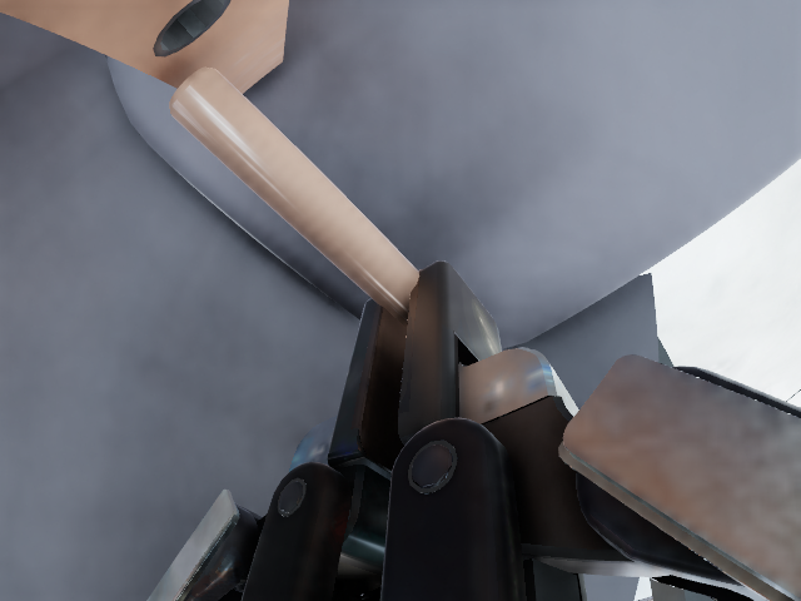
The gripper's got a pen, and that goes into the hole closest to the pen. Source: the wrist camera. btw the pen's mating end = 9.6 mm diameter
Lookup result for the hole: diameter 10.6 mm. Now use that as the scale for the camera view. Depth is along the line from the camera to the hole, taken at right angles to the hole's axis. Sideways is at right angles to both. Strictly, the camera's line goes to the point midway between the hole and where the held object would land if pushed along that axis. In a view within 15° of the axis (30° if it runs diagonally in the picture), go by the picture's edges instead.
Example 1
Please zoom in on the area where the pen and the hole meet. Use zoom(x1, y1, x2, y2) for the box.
zoom(110, 0, 420, 310)
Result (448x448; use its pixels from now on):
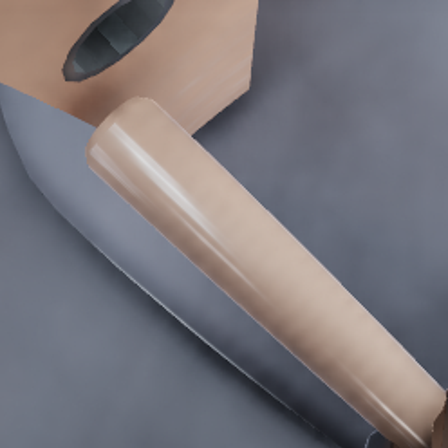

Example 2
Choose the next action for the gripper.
Tilt the pen's tail end 5° to the left, pivoting on its leading end. Shift the pen 6 mm to the right and 8 mm toward the viewer. Then slide it straight in.

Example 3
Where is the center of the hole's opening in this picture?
(119, 33)

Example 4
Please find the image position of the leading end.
(111, 125)

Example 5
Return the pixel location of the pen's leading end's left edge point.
(80, 159)

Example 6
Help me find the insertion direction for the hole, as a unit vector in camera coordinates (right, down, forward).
[-0.56, -0.65, -0.51]

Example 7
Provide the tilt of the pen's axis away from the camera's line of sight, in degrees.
75°

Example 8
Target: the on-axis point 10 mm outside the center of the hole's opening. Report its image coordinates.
(181, 104)

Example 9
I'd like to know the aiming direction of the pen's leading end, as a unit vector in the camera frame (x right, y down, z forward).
[-0.62, -0.58, -0.53]

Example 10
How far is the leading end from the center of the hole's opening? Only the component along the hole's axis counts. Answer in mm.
5 mm

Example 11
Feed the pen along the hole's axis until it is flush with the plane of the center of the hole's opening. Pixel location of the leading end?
(85, 95)

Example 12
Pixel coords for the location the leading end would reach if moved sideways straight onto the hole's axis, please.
(148, 66)
